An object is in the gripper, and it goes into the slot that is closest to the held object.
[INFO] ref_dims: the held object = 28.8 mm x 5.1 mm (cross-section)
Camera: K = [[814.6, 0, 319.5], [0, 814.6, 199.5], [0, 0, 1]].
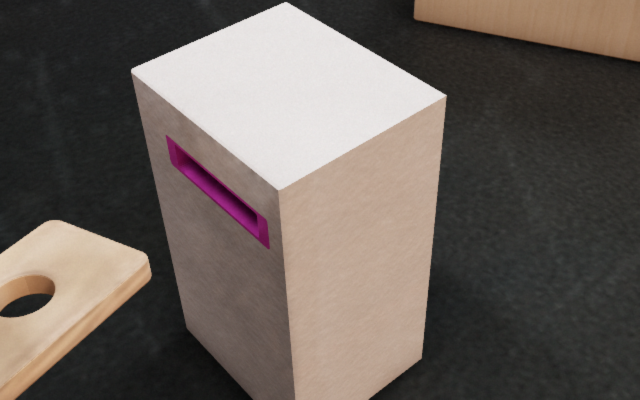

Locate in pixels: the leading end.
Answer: (103, 244)
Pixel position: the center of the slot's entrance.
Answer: (215, 189)
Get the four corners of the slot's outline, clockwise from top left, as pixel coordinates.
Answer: (174, 144), (256, 214), (259, 239), (178, 168)
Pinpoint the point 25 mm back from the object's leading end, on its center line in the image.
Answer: (10, 318)
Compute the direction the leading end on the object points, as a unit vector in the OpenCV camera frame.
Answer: [0.51, -0.51, 0.69]
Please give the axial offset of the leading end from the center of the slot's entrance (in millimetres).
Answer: 26 mm
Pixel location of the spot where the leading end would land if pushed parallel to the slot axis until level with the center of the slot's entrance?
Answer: (206, 189)
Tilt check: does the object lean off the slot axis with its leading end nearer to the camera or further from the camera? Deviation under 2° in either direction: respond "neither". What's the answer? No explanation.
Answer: Further
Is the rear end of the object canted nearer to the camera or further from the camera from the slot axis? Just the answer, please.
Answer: Nearer
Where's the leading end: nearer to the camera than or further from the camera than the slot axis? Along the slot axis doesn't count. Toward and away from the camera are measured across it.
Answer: Further
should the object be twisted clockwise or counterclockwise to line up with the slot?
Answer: clockwise
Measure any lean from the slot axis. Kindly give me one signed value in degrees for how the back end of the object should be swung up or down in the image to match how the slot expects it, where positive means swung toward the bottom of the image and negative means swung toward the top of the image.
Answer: -9°
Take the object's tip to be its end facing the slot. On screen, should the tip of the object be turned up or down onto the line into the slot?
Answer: down
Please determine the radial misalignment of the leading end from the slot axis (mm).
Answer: 5 mm
